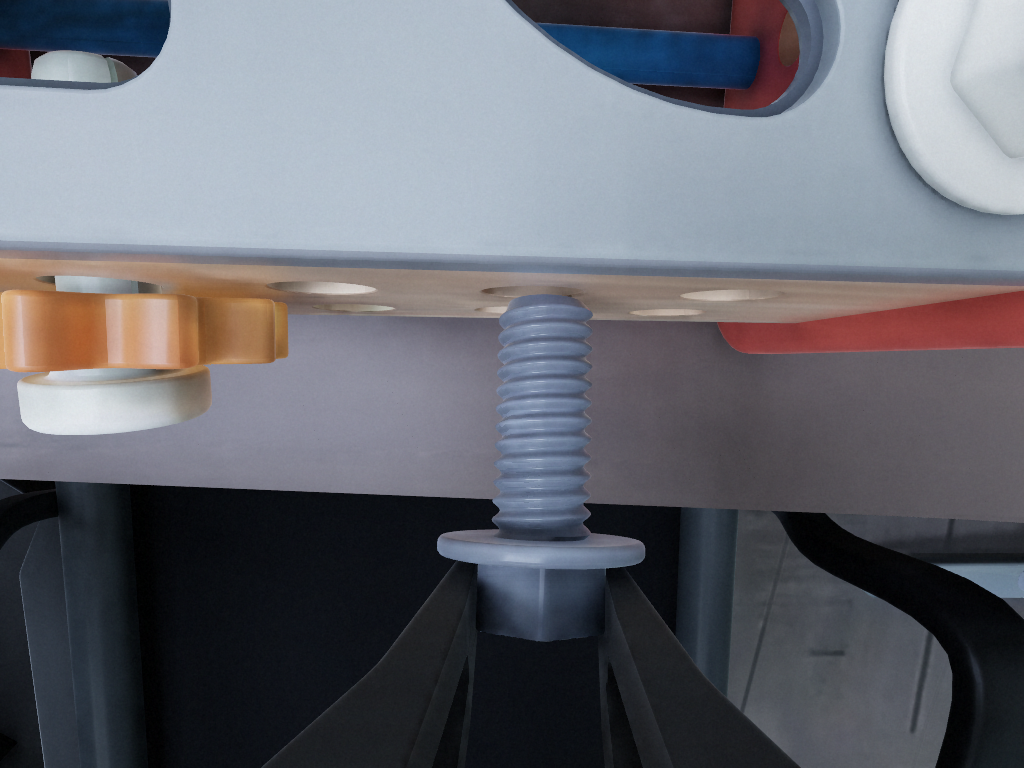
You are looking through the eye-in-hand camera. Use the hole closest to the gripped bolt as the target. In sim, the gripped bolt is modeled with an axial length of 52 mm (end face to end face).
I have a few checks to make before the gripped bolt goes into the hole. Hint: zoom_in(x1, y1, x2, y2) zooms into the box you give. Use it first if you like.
zoom_in(290, 250, 730, 690)
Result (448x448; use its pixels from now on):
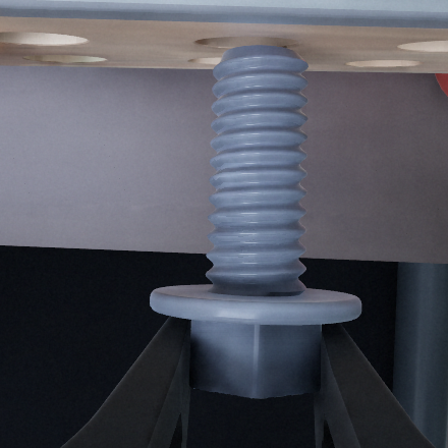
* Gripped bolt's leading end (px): (263, 55)
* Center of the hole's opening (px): (246, 42)
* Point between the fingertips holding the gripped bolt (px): (253, 344)
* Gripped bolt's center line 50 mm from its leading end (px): (256, 368)
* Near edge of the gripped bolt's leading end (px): (264, 43)
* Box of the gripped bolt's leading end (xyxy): [220, 43, 306, 66]
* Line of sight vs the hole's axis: 83°
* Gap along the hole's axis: 0.22 cm
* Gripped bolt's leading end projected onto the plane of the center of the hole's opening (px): (263, 42)
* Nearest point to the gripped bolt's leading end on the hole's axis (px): (246, 55)

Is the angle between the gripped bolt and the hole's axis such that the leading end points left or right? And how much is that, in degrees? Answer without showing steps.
Right, 1°

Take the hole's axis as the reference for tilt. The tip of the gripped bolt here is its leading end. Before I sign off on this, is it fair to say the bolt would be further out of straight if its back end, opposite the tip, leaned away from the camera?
No
